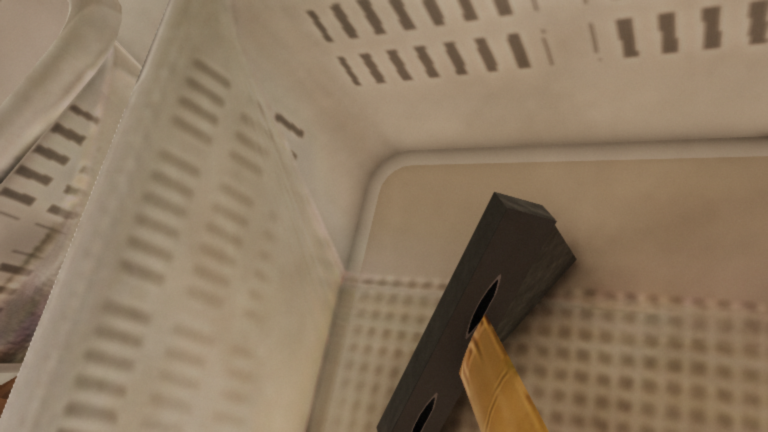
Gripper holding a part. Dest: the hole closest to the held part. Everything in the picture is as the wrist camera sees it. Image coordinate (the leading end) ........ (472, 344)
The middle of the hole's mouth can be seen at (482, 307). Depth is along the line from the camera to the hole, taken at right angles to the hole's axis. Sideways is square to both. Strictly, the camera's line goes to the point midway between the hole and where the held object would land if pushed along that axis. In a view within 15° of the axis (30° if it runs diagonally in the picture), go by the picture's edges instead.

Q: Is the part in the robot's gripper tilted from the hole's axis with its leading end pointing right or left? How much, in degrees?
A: 1° right
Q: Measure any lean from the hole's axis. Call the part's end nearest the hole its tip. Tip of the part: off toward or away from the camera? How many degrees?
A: Away, 13°
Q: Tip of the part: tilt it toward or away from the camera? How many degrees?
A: Toward, 13°
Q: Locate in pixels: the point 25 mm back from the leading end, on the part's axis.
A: (485, 373)
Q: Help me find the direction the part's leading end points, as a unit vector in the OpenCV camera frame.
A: [-0.09, -0.31, 0.95]
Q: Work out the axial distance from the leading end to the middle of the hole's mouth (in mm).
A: 22
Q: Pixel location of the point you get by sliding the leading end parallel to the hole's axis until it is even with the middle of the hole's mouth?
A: (457, 315)
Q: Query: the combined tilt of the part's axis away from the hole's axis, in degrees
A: 13
